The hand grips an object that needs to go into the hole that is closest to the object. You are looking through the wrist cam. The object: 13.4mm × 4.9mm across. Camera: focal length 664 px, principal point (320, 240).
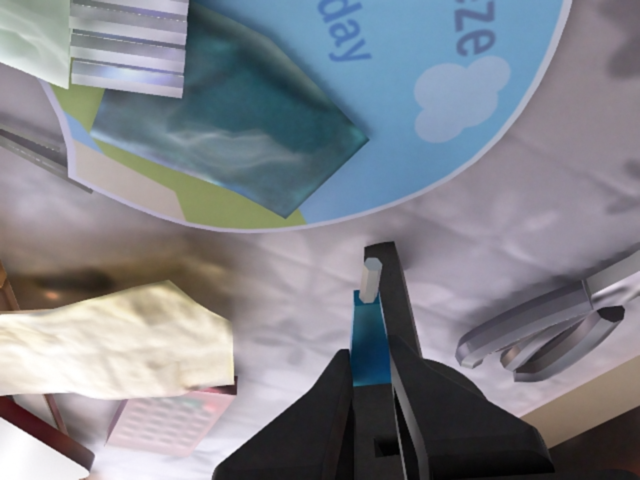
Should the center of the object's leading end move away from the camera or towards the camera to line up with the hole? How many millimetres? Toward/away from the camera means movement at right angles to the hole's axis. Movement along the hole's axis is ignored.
towards, 9 mm
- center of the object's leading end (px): (371, 378)
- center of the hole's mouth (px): (399, 443)
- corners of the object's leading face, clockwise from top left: (348, 372), (393, 370), (395, 384), (348, 386)
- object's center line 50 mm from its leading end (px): (367, 270)
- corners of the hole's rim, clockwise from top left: (373, 435), (422, 428), (425, 451), (375, 457)
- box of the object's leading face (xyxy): [348, 370, 395, 386]
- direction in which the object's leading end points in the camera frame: [0.08, 0.66, 0.74]
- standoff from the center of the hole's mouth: 27 mm
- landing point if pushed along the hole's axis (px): (389, 419)
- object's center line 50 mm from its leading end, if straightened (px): (325, 276)
